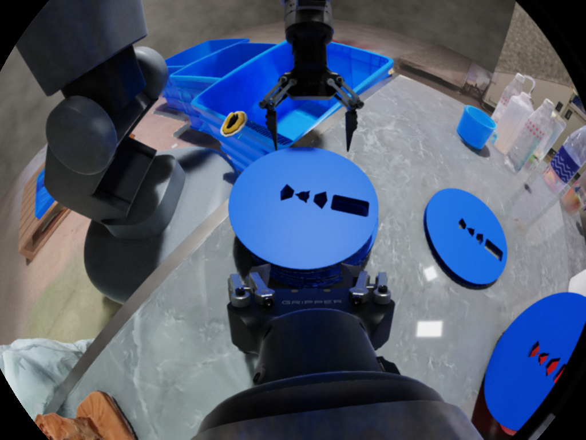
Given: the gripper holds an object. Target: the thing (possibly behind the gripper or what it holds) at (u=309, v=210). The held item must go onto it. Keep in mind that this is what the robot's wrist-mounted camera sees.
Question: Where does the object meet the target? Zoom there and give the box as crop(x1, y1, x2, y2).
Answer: crop(120, 40, 410, 330)
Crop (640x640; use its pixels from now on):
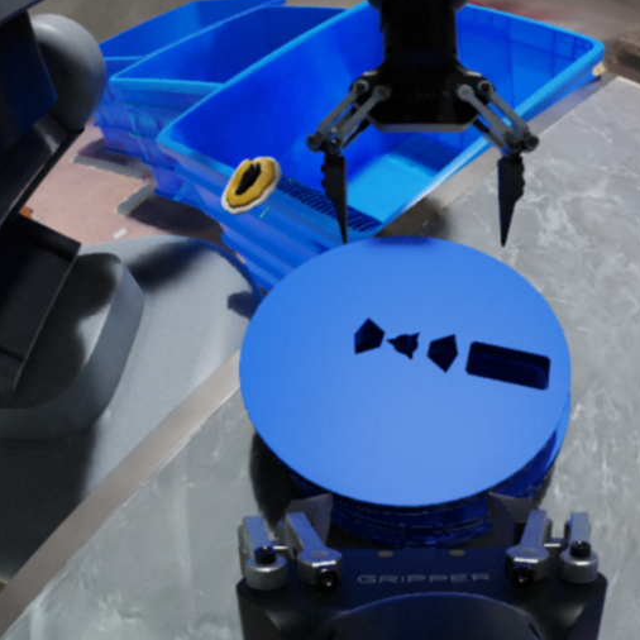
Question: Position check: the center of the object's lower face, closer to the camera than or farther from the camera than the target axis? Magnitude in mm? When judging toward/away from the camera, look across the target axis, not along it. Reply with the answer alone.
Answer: Farther, 0.3 mm
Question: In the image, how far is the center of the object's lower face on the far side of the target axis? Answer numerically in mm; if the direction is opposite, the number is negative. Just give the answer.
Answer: +0.3
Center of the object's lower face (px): (405, 357)
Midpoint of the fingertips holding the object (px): (409, 496)
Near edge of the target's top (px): (414, 527)
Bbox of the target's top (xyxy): [265, 269, 569, 525]
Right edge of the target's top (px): (569, 381)
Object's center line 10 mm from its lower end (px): (405, 345)
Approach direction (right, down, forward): [0.03, 0.54, 0.84]
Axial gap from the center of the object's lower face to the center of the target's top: 17.1 mm
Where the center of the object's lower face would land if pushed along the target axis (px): (405, 375)
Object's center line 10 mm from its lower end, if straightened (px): (405, 345)
